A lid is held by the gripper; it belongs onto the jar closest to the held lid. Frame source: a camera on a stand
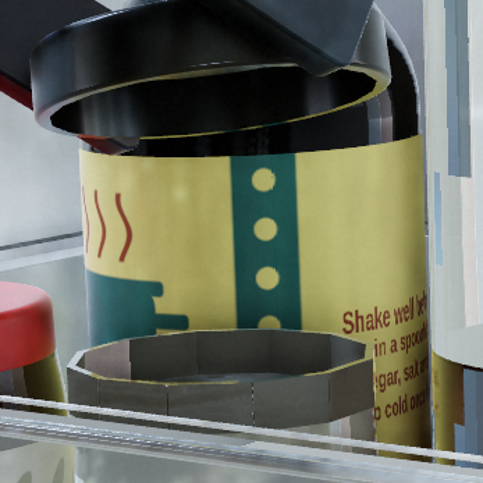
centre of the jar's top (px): (221, 353)
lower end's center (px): (212, 103)
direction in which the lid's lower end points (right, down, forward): [0.10, 0.99, -0.11]
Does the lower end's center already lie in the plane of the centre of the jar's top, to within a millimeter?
no
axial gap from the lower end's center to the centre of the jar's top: 43 mm
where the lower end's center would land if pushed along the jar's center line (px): (221, 357)
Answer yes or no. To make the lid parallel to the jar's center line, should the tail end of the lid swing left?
no
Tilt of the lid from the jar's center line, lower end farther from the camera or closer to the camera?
closer
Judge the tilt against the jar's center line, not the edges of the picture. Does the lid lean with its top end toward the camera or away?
away
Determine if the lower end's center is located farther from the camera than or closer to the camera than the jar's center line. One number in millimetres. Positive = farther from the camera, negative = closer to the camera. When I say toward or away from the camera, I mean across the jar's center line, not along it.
-4
